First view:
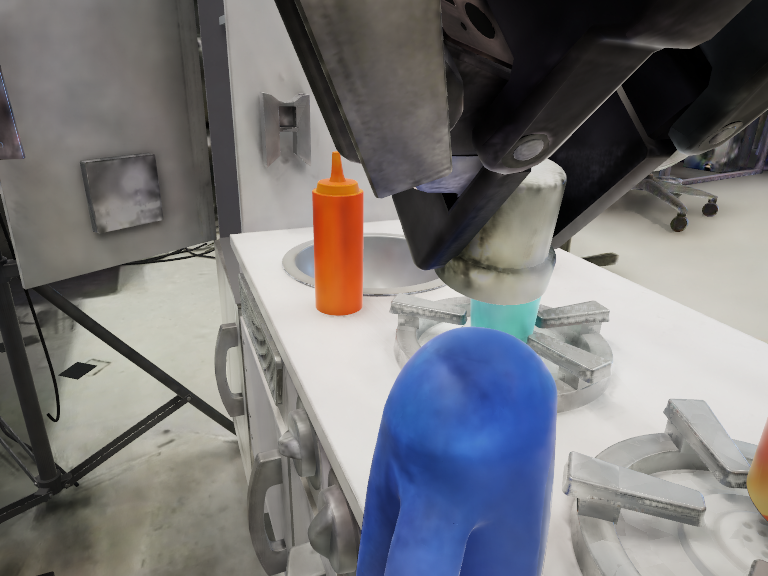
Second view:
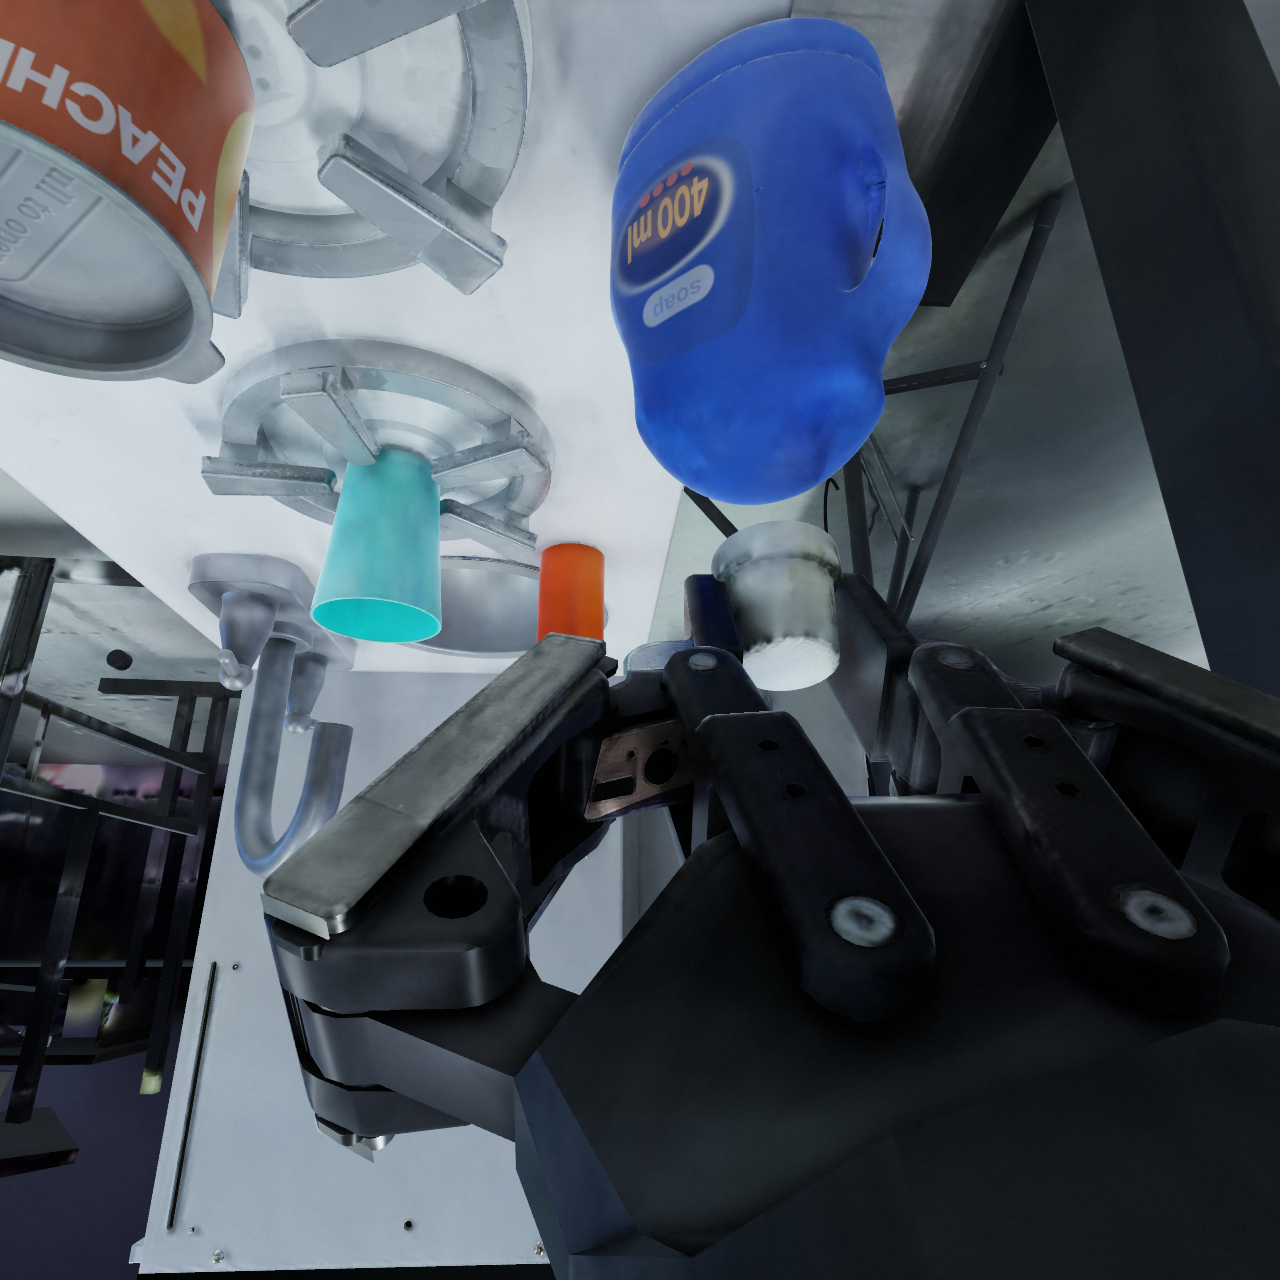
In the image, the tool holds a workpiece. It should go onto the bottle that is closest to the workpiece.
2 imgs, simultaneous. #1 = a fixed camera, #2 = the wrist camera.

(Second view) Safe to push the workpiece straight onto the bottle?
Not yet. Tilt the workpiece's back end 3° left and 13° farther from the camera, pivoting on its leading end. Then slide it straight on.
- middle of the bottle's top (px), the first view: (476, 340)
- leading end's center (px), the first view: (489, 271)
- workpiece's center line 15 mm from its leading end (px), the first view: (505, 210)
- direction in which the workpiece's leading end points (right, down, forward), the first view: [-0.11, 0.82, 0.56]
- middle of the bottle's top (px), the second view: (771, 488)
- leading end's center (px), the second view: (774, 561)
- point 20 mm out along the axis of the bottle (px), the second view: (776, 575)
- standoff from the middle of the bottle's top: 17.6 mm
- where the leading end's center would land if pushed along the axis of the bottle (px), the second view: (769, 485)
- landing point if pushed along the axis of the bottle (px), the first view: (482, 342)
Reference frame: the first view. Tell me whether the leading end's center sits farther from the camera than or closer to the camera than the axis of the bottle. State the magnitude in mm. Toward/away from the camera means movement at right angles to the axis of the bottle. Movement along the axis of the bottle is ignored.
closer, 0.8 mm
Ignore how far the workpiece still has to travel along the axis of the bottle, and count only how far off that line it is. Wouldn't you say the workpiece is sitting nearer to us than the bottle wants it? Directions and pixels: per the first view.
Yes
